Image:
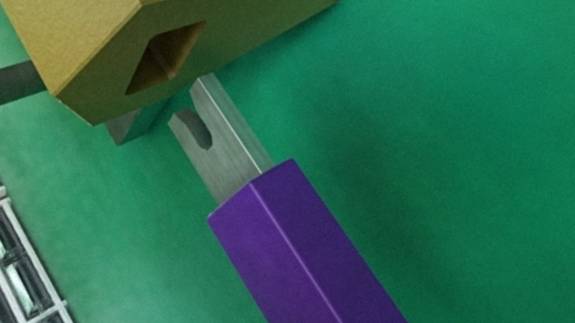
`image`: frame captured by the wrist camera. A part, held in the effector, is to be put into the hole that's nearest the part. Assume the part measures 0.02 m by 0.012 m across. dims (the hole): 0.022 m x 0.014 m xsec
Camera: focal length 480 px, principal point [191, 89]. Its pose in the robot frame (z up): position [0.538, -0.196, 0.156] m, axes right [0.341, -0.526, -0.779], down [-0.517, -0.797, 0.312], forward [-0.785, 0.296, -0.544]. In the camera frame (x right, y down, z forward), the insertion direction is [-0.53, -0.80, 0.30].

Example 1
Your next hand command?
It's lined up and straight, so push it straight in.
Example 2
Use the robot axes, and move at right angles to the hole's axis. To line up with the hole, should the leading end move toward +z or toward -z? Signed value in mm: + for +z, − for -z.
-0.3
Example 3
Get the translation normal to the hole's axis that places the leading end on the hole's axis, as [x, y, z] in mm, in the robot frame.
[-0.1, 0.0, -0.3]
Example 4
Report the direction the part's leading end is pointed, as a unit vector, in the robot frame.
[-0.01, 1.00, -0.01]
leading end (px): [188, 98]
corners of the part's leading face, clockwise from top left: [197, 77], [213, 71], [181, 117], [166, 123]
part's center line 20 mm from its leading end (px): [243, 183]
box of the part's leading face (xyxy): [166, 71, 213, 123]
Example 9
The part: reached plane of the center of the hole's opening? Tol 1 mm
no
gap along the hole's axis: 10.1 mm
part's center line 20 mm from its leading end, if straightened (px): [243, 183]
